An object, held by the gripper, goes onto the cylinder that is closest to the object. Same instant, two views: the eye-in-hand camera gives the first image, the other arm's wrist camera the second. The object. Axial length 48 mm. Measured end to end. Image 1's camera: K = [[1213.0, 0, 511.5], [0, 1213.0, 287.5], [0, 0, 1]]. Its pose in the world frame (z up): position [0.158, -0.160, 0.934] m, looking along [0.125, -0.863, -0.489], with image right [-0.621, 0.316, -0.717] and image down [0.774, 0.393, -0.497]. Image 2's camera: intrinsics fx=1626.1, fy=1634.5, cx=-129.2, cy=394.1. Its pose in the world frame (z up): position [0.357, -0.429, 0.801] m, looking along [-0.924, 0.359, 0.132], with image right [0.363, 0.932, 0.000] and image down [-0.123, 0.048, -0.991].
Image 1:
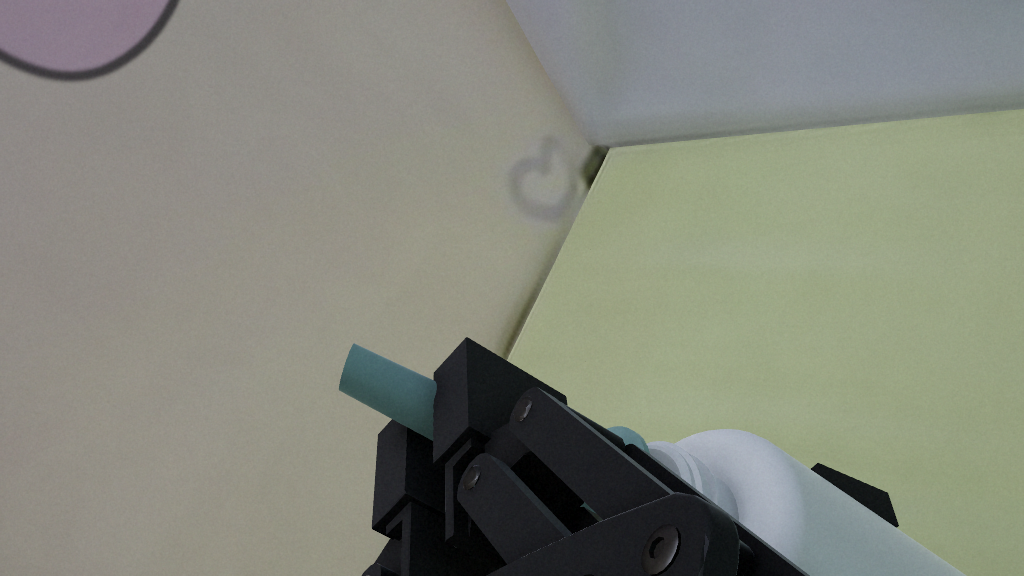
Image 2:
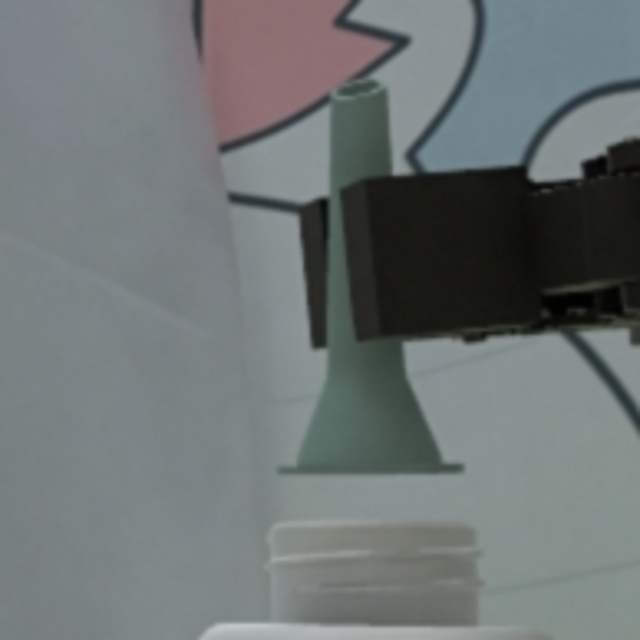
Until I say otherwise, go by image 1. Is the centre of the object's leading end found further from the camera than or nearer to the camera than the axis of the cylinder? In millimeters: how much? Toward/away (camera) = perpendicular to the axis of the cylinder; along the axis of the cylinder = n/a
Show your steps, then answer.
Image 1: leading end at (602, 494), cylinder at (629, 510)
Image 2: leading end at (368, 473), cylinder at (371, 523)
Let g be the gap along the axis, d the offset away from image 1's camera, and s the offset downward in image 1
s ≈ 0.0 mm
In image 1 it looks 4.7 mm out along the axis: 0.77 g + 0.64 d = 4.7
In image 2 it looks 5.9 mm out along the axis: 1.0 g + 0.04 d + 0.03 s = 5.9
Solving: g = 5.9 mm, d = 0.3 mm
Answer: further, 0.3 mm
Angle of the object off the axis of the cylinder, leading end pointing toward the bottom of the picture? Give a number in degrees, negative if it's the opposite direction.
-4
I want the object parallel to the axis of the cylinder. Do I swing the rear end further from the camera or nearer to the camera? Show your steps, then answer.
Leading end at (602, 494)
30 mm back along its center line: (443, 415)
If it were straight, that would be at (457, 406)
The difference has a component of 7.2 px further from the camera
At about 3.54 px/mm, that's 7.2 / 3.54 = 2.0 mm
Its rear end leans asin(2.0 / 30) = 4° that way, so its leading end points nearer to the camera
Answer: nearer
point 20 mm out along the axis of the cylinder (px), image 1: (537, 455)
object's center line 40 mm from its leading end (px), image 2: (360, 141)
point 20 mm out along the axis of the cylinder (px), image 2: (364, 357)
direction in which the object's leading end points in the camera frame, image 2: [0.01, 1.00, -0.04]
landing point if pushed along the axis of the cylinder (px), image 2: (370, 523)
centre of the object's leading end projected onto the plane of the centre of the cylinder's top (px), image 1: (628, 510)
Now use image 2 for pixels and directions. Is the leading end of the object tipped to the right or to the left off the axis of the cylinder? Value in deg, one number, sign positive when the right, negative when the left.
-1
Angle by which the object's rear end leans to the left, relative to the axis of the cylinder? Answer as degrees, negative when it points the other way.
-1
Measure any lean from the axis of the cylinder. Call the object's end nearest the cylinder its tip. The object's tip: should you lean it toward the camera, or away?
toward
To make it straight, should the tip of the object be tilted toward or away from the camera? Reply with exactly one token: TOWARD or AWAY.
TOWARD
